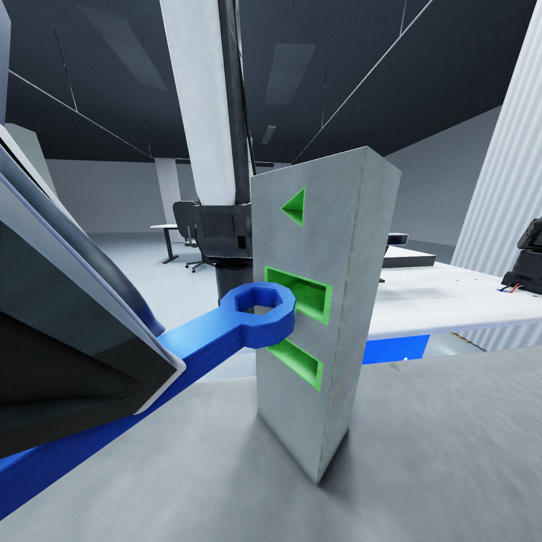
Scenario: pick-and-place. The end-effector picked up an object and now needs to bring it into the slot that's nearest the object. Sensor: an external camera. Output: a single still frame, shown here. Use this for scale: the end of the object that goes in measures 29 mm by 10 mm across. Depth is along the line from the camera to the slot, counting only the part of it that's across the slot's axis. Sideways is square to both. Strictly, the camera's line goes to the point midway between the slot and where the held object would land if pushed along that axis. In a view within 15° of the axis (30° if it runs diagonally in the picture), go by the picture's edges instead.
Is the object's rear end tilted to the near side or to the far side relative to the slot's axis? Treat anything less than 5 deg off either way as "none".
none
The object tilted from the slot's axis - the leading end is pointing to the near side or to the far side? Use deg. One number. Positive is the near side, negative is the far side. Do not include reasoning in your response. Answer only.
4
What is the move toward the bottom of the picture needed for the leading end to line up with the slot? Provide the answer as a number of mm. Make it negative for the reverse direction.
0
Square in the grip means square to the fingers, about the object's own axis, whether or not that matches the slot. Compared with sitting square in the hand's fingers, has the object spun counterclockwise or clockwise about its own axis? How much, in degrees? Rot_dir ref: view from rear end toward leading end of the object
0 deg
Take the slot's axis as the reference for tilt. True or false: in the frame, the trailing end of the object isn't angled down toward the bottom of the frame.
False
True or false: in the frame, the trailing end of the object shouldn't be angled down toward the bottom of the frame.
True
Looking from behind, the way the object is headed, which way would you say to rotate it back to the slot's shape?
Counterclockwise.
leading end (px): (283, 295)
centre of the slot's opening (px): (291, 291)
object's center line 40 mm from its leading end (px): (195, 346)
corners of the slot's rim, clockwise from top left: (267, 268), (326, 286), (322, 320), (267, 294)
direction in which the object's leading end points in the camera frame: [0.72, -0.31, 0.61]
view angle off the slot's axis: 45 deg
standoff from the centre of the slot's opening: 6 mm
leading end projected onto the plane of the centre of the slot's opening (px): (291, 291)
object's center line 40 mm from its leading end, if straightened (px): (192, 334)
